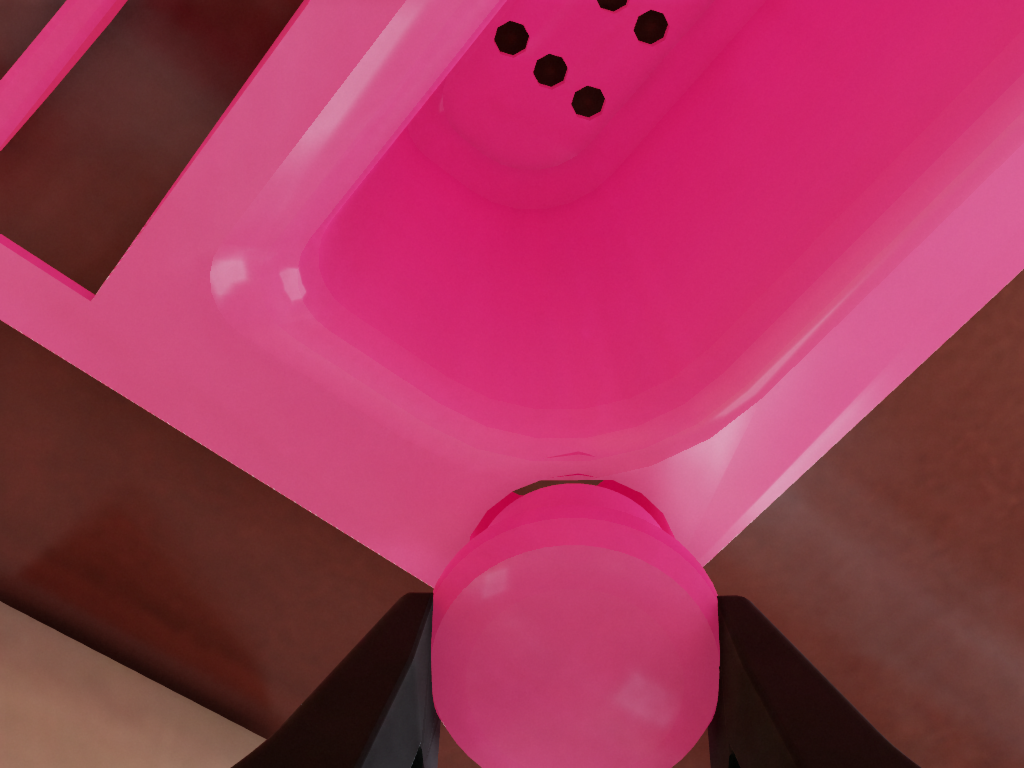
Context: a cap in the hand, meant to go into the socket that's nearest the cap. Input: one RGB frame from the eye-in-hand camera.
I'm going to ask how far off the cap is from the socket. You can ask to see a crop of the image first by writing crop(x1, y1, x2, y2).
crop(390, 308, 850, 768)
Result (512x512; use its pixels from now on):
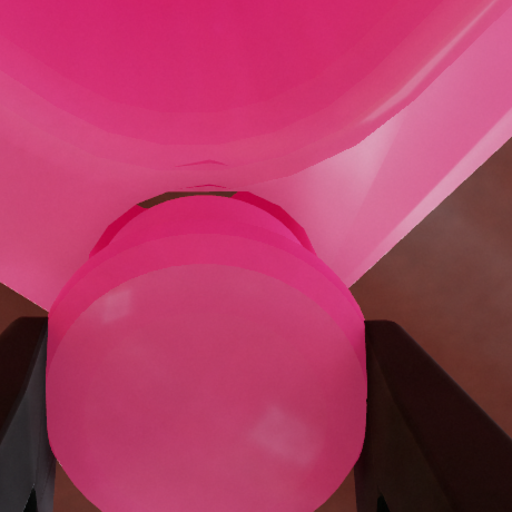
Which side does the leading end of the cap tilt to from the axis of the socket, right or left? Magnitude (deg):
right, 4°
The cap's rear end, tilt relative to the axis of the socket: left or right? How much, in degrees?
left, 4°
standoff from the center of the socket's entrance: 5.0 mm
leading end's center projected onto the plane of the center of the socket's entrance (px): (200, 268)
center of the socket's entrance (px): (201, 282)
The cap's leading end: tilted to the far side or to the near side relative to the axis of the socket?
far side
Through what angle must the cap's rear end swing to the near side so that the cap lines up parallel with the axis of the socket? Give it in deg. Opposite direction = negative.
-10
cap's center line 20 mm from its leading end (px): (205, 410)
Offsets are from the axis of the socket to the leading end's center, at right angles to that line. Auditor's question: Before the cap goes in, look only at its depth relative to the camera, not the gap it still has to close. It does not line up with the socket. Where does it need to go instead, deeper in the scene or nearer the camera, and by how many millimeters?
Deeper in the scene, 1.7 mm
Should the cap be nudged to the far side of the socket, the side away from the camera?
Yes
